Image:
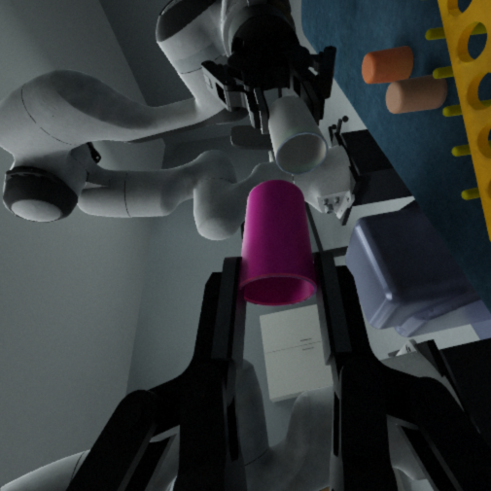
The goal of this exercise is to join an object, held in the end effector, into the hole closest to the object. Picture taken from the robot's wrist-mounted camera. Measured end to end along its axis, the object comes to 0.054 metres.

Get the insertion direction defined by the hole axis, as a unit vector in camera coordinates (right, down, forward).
[-0.19, -0.74, 0.64]

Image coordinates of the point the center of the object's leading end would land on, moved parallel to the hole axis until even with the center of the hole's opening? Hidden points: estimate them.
(264, 148)

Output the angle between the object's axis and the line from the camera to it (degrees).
48.8 degrees

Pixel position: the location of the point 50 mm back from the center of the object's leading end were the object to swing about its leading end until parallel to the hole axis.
(296, 283)

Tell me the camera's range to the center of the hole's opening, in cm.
18.3 cm

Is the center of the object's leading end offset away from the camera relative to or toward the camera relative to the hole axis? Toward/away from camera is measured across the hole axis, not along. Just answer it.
Toward

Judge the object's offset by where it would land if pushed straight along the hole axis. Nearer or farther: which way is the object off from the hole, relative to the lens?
Nearer

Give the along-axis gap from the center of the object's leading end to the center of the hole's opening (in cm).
4.09 cm

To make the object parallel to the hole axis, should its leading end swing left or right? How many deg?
Left, 8.6 degrees

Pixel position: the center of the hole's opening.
(302, 155)

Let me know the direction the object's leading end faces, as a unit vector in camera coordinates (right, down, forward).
[-0.04, -0.77, 0.64]

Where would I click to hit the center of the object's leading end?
(275, 195)

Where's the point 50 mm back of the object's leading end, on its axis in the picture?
(278, 285)
